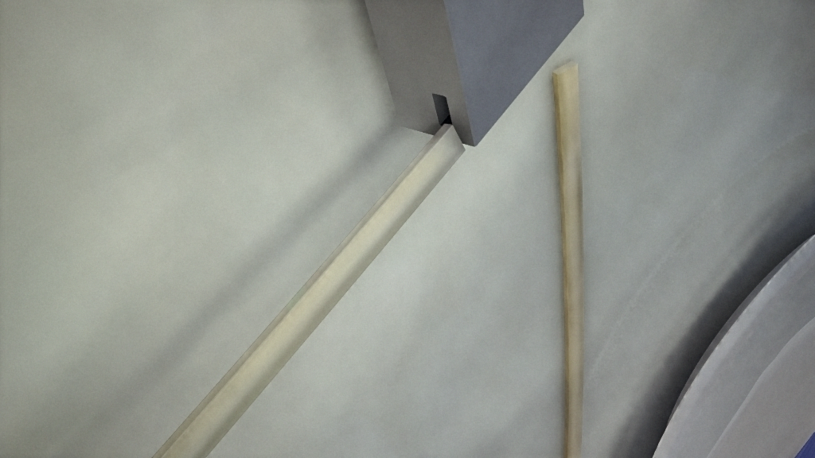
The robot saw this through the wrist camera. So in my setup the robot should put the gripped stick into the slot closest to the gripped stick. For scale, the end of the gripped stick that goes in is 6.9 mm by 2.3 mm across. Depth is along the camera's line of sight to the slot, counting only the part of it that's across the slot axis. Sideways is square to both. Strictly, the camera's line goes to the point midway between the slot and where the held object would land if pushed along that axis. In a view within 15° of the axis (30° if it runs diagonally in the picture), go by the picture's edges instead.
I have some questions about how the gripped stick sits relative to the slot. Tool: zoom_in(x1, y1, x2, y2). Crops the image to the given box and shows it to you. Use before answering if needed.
zoom_in(360, 70, 520, 230)
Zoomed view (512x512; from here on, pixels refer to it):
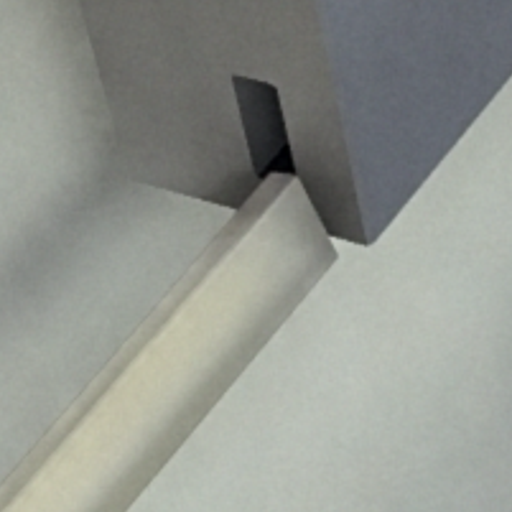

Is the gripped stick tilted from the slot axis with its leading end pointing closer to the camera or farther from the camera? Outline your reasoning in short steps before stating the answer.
If it were straight, the gripped stick would be seen about 54° from end-on
It's seen about 59° from end-on
Its back end leans 59 - 54 = 5° farther from the camera, so its leading end points closer to the camera
Final answer: Closer

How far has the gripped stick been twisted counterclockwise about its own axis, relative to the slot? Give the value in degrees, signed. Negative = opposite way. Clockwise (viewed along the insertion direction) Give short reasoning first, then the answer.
Across its leading end, its midline runs from [283, 172] to [325, 256]
Matched to the slot, that would run from [293, 174] to [315, 254]
So it's rolled about 14° counterclockwise
Final answer: 14

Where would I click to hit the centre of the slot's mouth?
[265, 132]

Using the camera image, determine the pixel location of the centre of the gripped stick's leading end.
[304, 215]

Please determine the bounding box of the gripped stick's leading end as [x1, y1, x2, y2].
[269, 170, 340, 258]

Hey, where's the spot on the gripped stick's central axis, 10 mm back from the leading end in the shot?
[205, 328]

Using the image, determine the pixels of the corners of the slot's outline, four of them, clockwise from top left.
[230, 73], [276, 85], [300, 189], [255, 177]

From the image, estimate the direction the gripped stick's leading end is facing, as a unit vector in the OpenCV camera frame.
[0.59, -0.69, 0.42]

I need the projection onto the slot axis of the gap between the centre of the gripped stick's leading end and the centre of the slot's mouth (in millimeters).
1.0

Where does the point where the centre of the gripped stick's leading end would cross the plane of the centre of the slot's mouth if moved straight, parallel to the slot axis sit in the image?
[313, 204]

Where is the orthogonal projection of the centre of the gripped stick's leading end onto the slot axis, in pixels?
[256, 142]
